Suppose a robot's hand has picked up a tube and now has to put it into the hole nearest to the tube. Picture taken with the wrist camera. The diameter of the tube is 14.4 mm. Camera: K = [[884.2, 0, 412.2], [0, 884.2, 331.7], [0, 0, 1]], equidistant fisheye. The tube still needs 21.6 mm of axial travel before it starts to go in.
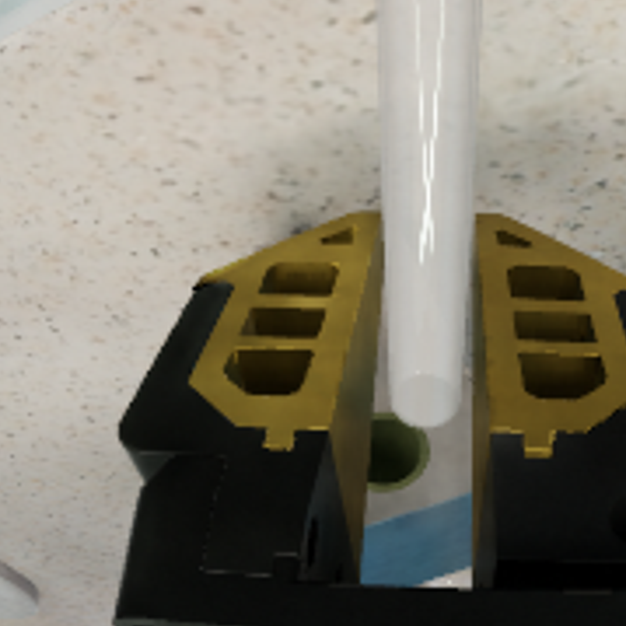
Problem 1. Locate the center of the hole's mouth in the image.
(383, 450)
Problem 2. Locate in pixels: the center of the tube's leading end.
(425, 399)
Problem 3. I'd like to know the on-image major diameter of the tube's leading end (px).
70 px
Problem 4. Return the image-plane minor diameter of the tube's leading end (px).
56 px
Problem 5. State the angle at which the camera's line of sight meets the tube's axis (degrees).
36.0 deg
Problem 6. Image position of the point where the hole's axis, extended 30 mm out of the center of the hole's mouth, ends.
(378, 376)
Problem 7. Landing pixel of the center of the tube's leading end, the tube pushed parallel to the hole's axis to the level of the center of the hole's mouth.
(424, 451)
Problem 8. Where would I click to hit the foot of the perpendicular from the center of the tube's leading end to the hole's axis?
(379, 399)
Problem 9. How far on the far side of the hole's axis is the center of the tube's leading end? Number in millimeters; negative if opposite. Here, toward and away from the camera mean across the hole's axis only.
-0.4
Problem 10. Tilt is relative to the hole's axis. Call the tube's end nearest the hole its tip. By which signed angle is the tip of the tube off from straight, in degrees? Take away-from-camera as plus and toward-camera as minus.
-3.1°
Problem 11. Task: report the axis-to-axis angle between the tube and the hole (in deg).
3.1 deg
